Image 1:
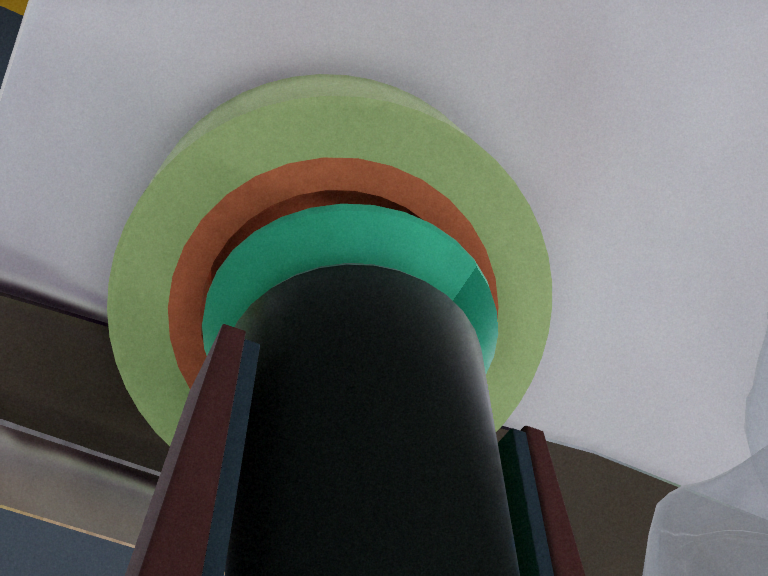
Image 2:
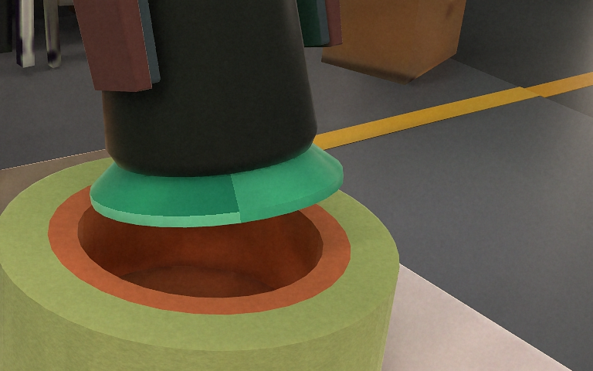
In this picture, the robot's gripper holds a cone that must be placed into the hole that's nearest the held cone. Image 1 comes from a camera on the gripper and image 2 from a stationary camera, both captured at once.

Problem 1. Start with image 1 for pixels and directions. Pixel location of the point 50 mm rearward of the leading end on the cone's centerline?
[354, 500]
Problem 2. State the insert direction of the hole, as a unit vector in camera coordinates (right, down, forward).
[-0.12, -0.37, 0.92]
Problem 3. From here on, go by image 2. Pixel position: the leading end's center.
[218, 186]
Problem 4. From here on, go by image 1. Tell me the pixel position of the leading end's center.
[351, 333]
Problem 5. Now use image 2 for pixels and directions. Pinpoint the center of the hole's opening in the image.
[201, 233]
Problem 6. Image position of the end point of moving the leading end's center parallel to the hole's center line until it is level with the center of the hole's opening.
[213, 241]
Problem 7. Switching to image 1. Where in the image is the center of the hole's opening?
[337, 322]
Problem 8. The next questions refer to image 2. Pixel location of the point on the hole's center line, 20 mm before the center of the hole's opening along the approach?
[207, 171]
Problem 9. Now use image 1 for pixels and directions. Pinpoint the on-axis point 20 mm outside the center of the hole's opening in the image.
[342, 356]
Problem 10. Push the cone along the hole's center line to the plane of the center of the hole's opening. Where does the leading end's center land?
[345, 304]
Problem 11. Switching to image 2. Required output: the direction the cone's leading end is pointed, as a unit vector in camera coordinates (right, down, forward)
[0.07, 0.96, 0.28]
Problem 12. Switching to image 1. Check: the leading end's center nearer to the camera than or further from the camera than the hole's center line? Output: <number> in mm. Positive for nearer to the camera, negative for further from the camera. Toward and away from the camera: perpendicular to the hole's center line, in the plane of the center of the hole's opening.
4.5
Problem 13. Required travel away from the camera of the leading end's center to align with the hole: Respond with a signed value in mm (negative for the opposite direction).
4.5
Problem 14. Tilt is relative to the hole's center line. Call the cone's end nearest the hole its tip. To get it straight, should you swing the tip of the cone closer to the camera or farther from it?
farther
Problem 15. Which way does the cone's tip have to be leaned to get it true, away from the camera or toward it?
Away
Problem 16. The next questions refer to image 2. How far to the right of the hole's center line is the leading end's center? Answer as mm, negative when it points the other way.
3.4
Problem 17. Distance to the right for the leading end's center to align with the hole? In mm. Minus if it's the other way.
-3.4
